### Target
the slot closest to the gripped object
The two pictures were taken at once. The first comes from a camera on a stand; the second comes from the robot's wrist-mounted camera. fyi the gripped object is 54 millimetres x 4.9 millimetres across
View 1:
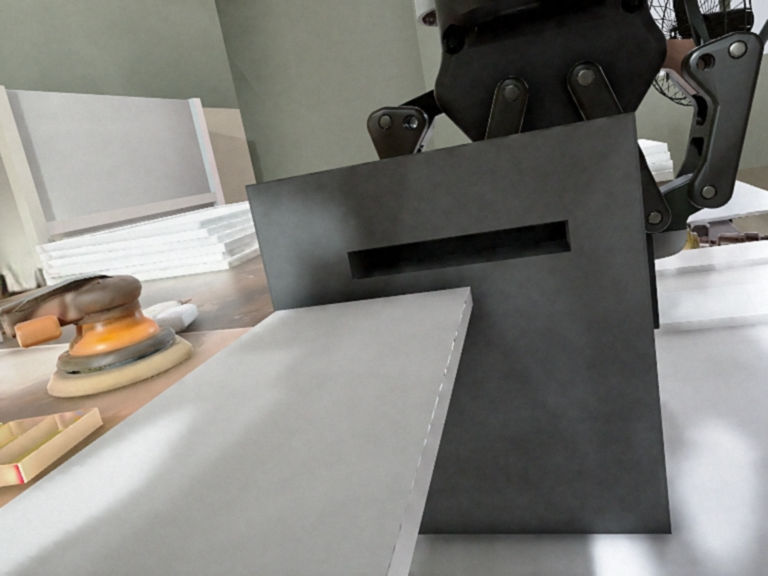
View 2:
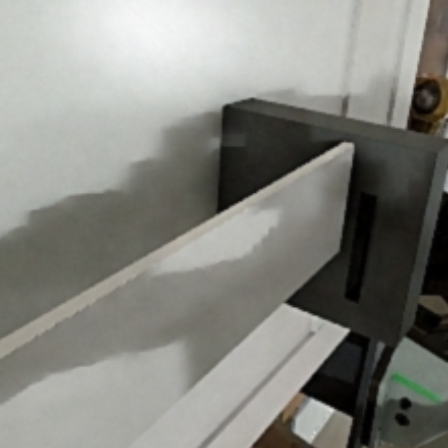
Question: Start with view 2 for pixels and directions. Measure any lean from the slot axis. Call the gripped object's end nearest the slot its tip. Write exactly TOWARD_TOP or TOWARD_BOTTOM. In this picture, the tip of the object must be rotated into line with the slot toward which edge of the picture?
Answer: TOWARD_BOTTOM

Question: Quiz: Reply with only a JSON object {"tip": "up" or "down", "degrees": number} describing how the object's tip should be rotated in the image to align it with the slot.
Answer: {"tip": "down", "degrees": 2}

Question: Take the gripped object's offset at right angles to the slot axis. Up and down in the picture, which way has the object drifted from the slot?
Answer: Up

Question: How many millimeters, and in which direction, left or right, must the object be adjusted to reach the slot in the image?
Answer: 9.3 mm, right
